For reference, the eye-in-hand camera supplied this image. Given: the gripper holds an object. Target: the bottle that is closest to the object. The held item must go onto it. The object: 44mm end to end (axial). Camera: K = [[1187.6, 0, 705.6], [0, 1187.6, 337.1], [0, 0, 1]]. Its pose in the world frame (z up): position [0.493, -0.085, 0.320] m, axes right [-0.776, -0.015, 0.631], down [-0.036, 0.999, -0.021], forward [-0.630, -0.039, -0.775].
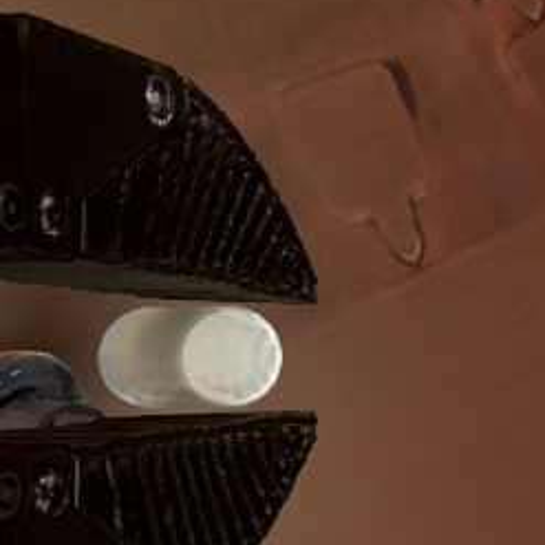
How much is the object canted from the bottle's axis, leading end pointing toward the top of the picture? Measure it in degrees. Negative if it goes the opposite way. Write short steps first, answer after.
Leading end at (152, 357)
30 mm back along its center line: (204, 357)
If it were straight, that would be at (205, 355)
The difference has a component of 1.9 px toward the bottom of the picture
At about 6.52 px/mm, that's 1.9 / 6.52 = 0.3 mm
Its back end leans asin(0.3 / 30) = 1° that way, so its leading end points toward the top of the picture
=> 1
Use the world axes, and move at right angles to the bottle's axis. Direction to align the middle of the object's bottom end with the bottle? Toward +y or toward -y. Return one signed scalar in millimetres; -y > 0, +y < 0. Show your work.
Move to the right ≈ -8.7 mm, along [-1.00, -0.02, 0.00]
Move toward the bottom of the picture ≈ 14.5 mm, along [-0.02, 1.00, 0.00]
y: -8.7 × -0.02 + 14.5 × 1.0 = 14.7 mm
=> -14.7
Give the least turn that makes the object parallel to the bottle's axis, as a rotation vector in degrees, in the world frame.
[1, 0, 0]
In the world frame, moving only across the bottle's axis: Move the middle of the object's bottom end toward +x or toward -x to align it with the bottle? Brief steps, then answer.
Move to the right ≈ -8.7 mm, along [-1.00, -0.02, 0.00]
Move toward the bottom of the picture ≈ 14.5 mm, along [-0.02, 1.00, 0.00]
x: -8.7 × -1.0 + 14.5 × -0.02 = 8.4 mm
=> +x
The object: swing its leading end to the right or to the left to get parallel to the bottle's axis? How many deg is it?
0°
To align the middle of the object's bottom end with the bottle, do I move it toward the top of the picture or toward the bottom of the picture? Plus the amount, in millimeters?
14.5 mm down
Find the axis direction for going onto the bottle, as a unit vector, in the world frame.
[0.00, 0.00, -1.00]
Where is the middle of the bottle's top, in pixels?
(74, 438)
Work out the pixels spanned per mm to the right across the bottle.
6.2
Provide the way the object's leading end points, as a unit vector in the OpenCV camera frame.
[-0.63, 0.01, 0.78]
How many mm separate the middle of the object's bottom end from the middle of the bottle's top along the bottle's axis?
Can't tell exactly from nearly end-on: about 0 to 22 mm. A look from the side would settle it.
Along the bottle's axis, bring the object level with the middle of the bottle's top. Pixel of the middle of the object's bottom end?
(128, 357)
